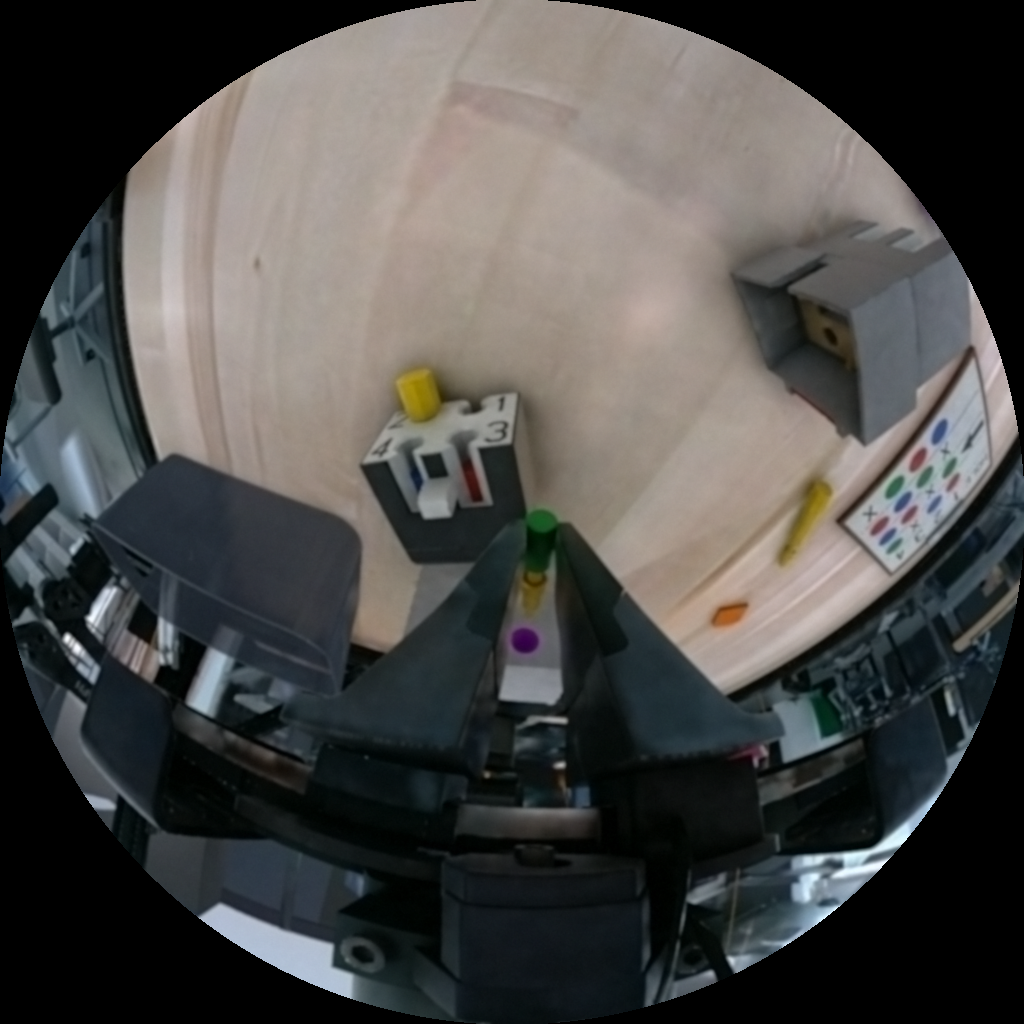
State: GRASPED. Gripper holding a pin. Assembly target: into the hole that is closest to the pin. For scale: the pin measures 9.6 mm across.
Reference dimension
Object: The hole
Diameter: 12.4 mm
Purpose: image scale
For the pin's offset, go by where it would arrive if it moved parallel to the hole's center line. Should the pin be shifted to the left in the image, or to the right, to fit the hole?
It should be shifted to the right.
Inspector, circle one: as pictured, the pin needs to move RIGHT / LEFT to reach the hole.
Right
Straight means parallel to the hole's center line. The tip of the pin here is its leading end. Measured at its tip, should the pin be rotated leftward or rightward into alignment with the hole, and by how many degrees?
Leftward, 3.6°
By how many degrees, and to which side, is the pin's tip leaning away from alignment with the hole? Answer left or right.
3.6 degrees, right
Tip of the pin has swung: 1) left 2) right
2
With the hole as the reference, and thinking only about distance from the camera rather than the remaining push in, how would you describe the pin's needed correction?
Further from the camera
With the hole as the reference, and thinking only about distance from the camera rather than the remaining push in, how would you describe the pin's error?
Closer to the camera than the target
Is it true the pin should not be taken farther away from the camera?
No
